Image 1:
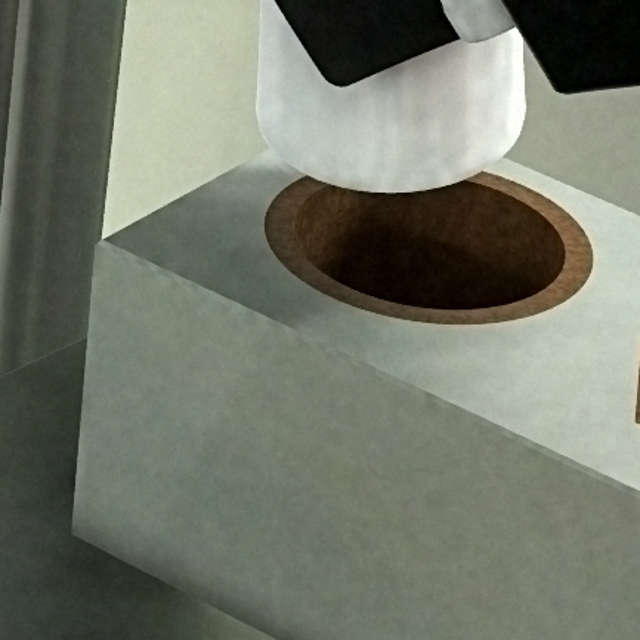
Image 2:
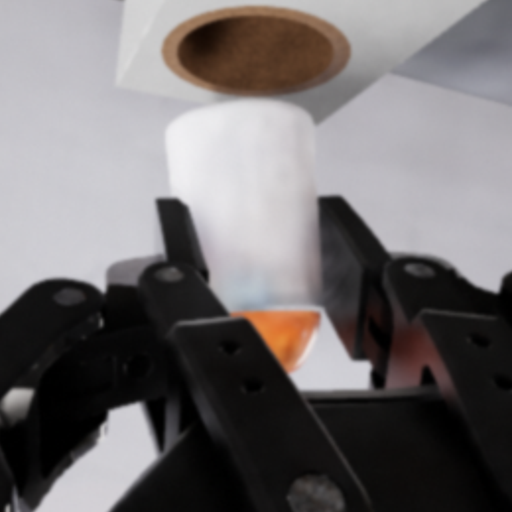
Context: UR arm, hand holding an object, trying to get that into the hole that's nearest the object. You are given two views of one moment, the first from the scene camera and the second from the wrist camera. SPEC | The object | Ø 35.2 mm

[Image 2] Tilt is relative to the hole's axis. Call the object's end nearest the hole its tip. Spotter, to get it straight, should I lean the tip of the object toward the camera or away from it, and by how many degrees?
Away from the camera, 4.7°
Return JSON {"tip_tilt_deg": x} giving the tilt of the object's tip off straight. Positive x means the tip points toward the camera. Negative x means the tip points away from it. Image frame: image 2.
{"tip_tilt_deg": 4.7}
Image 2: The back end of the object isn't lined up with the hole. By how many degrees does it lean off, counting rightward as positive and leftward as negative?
+7.1°
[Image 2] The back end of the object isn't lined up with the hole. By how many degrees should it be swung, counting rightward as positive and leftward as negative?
-7.1°
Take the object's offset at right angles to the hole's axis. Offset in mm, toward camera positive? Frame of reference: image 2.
-7.7 mm
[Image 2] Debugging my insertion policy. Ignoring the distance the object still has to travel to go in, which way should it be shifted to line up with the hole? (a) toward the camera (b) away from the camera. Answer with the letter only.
a
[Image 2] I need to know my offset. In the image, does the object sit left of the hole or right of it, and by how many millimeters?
Left of it, 2.9 mm
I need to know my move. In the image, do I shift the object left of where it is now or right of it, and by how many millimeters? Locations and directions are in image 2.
Right of it, 2.9 mm
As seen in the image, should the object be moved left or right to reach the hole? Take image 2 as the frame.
Right
